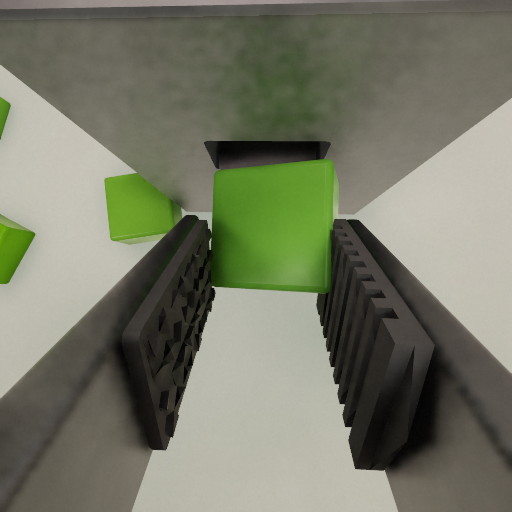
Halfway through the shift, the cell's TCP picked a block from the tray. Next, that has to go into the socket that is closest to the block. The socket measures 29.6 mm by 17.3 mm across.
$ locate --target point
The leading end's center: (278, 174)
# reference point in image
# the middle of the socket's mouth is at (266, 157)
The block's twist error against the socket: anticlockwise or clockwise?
The twist error is anticlockwise.
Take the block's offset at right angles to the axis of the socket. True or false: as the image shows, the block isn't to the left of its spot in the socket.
True
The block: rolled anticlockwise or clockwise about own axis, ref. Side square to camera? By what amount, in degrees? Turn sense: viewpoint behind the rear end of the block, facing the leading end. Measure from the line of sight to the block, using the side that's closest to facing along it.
17 degrees anticlockwise
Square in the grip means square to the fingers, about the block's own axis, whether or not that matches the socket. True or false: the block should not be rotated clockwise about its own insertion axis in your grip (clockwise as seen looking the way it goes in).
False
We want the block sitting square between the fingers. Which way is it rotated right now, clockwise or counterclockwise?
Right now it's rotated counterclockwise, by 19°.
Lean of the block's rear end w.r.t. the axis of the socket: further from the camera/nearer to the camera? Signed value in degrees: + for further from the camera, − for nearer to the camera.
1
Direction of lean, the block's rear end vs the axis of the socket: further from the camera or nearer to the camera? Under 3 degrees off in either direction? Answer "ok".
ok
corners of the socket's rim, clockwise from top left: (202, 140), (332, 141), (318, 170), (216, 169)
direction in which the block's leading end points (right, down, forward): [0.03, -1.00, 0.05]
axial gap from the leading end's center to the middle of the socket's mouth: 4.9 mm
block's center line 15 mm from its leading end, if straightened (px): (276, 233)
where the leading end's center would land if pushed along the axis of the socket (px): (278, 156)
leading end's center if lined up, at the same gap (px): (266, 175)
